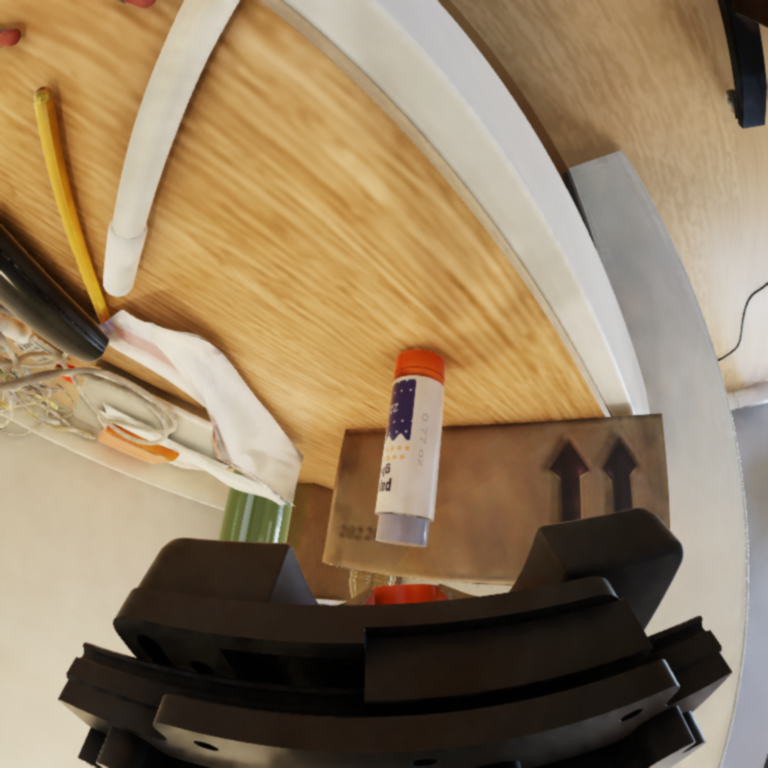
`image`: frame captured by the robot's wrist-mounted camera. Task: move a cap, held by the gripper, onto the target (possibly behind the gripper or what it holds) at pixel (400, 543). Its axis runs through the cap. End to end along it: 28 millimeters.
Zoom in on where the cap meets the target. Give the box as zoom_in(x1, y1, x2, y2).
zoom_in(350, 520, 470, 640)
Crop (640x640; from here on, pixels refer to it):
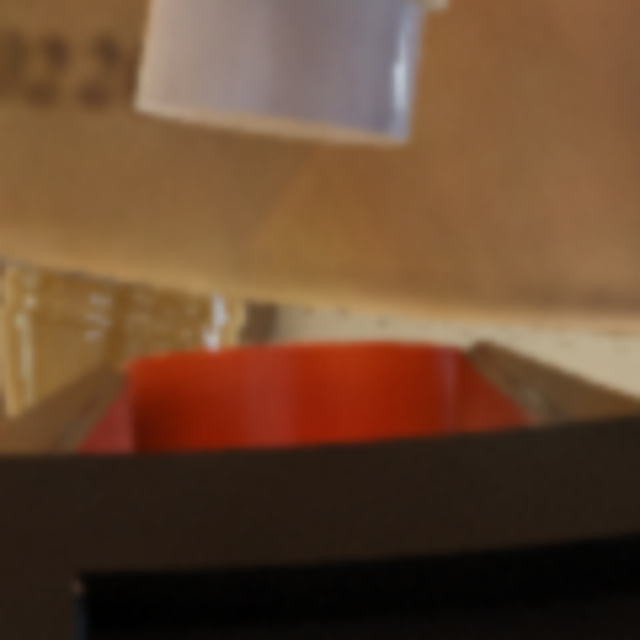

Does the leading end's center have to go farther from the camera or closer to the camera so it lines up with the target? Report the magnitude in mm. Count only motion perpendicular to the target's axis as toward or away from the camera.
Hard to tell from this view: somewhere between 22.0 mm closer and 5.0 mm farther. A closer look or another angle would help.

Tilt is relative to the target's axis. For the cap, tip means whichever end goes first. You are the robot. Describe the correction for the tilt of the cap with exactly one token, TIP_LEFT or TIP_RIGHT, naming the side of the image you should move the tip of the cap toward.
TIP_RIGHT

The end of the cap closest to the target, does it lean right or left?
It leans left.

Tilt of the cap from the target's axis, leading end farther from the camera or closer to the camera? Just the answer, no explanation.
Farther

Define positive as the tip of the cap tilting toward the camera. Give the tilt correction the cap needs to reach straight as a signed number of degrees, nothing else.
8

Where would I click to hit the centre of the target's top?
(271, 126)

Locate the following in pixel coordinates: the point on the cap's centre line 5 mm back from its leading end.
(295, 422)

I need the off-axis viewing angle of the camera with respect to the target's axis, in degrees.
86°

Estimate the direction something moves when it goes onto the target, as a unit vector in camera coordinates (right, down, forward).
[0.15, -0.88, 0.45]

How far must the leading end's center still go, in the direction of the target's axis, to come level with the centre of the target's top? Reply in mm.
18.7 mm

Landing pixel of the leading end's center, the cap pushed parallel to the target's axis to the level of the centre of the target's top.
(326, 132)
